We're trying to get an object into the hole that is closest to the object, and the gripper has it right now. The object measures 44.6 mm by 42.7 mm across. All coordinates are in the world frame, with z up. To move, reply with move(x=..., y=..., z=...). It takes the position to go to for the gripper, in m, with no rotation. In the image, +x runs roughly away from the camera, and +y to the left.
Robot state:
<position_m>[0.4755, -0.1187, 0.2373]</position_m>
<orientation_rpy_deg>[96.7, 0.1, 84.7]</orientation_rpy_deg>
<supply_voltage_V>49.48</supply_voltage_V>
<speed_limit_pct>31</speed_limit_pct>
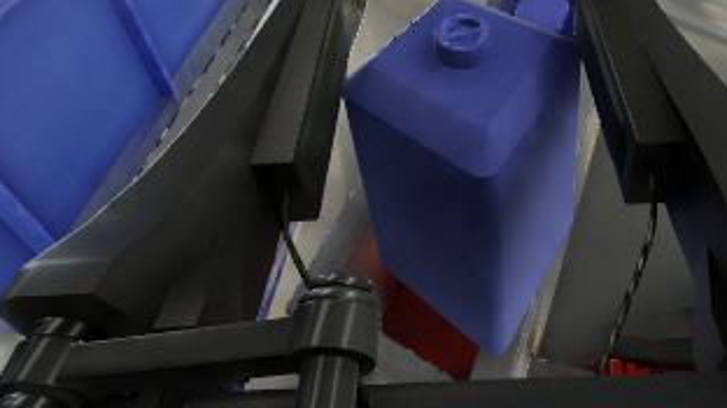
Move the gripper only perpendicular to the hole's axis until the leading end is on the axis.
move(x=0.4766, y=-0.1042, z=0.2373)
